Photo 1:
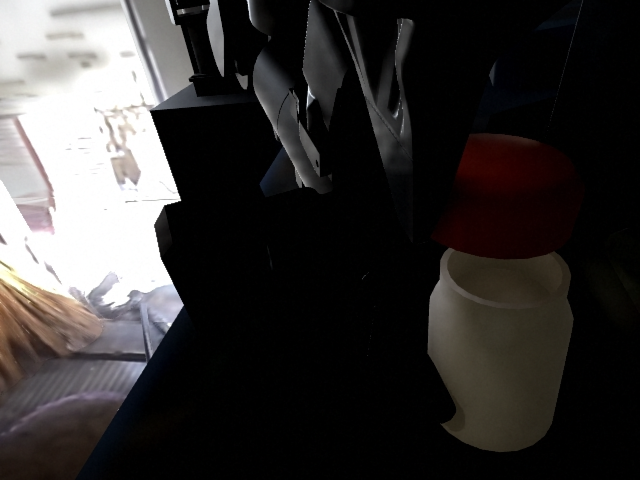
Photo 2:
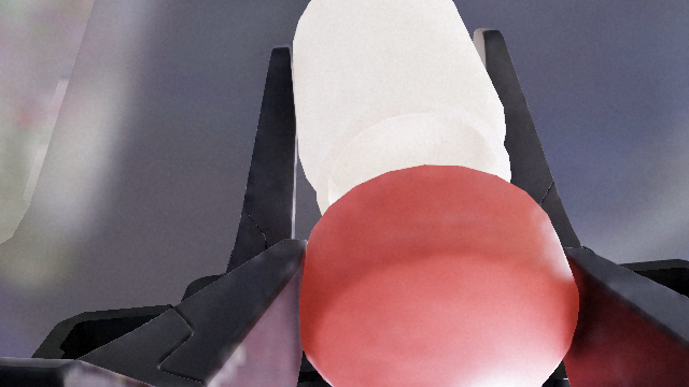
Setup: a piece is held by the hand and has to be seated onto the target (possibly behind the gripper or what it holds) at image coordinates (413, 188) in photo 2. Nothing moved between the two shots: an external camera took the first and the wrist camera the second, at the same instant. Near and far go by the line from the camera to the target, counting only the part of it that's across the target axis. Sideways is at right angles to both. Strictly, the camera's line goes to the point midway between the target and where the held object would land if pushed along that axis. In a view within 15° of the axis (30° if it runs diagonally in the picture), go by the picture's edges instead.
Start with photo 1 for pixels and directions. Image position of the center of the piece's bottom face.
[486, 214]
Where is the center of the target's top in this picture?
[502, 267]
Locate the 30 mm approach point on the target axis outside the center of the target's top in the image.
[513, 169]
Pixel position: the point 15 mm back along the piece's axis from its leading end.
[497, 164]
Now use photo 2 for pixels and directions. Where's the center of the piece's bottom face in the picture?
[430, 273]
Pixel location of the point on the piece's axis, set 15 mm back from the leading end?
[437, 340]
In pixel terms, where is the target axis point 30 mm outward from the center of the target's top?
[445, 314]
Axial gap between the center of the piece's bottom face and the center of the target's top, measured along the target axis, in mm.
13.8 mm
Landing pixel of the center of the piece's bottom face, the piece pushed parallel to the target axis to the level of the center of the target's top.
[417, 221]
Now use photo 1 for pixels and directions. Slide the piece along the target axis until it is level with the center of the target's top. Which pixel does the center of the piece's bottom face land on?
[483, 254]
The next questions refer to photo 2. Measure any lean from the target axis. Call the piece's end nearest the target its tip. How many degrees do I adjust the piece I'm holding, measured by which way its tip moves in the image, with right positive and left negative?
-4.7°
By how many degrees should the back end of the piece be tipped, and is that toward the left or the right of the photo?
4.7°, toward the right.
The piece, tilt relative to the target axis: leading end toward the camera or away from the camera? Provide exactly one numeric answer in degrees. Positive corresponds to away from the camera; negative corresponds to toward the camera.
3.5
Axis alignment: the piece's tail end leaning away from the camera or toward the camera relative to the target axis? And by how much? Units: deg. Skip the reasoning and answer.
toward, 3.5 deg
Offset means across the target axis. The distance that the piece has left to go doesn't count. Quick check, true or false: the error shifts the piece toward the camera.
False
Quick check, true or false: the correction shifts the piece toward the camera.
True
